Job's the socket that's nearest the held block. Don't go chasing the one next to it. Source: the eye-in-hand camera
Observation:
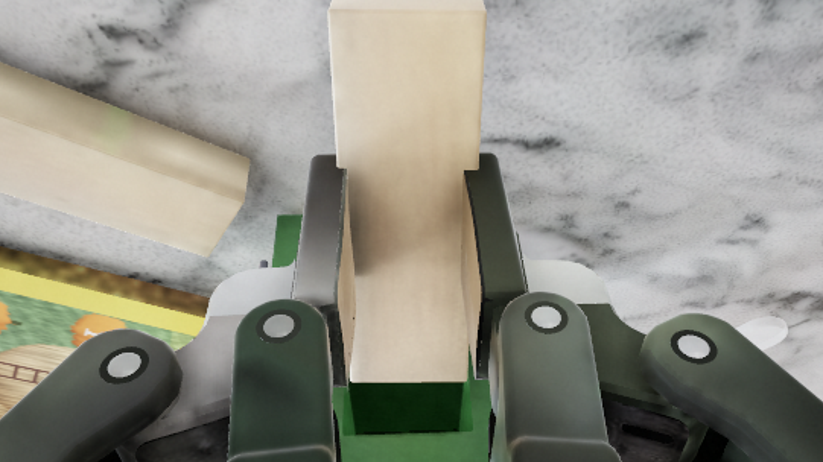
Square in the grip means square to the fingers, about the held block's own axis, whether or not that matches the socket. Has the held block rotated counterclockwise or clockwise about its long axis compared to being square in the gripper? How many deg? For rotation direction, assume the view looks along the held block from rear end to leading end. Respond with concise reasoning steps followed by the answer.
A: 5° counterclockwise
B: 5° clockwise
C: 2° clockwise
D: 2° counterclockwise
Across its leading end, its midline runs from (352, 360) to (465, 359)
Square in the fingers, that would run from (352, 361) to (465, 358)
So it's rolled about 2° clockwise
=> C
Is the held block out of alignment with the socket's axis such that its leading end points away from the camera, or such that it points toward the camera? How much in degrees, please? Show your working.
If it were straight, the held block would be seen about 31° from end-on
It's seen about 50° from end-on
Its rear end leans 50 - 31 = 19° away from the camera, so its leading end points toward the camera
=> 19° toward
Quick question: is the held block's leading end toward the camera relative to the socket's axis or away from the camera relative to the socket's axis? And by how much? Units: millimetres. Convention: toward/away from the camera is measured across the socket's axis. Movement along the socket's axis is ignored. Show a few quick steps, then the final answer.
Leading end at (408, 360), socket at (407, 394)
Gap along the axis ≈ 9.3 mm
Pushed straight in, it lands at (409, 381)
Its miss has a component of 13.6 px away from the camera
Scale that way ≈ 3.98 px/mm
Offset = 13.6 / 3.98 = 3.4 mm
=> 3.4 mm away
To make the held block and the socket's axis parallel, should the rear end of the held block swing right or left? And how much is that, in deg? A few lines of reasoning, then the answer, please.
Leading end at (408, 360)
50 mm back along its center line: (408, 144)
If it were straight, that would be at (407, 201)
The difference has a component of 1.8 px right
At about 5.9 px/mm, that's 1.8 / 5.9 = 0.3 mm
Its rear end leans asin(0.3 / 50) = 0° that way
=> 0°
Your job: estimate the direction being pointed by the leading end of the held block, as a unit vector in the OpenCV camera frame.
[-0.01, 0.84, 0.54]
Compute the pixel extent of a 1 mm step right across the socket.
4.5
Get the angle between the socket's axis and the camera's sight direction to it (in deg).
28
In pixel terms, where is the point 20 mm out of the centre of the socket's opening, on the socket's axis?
(406, 347)
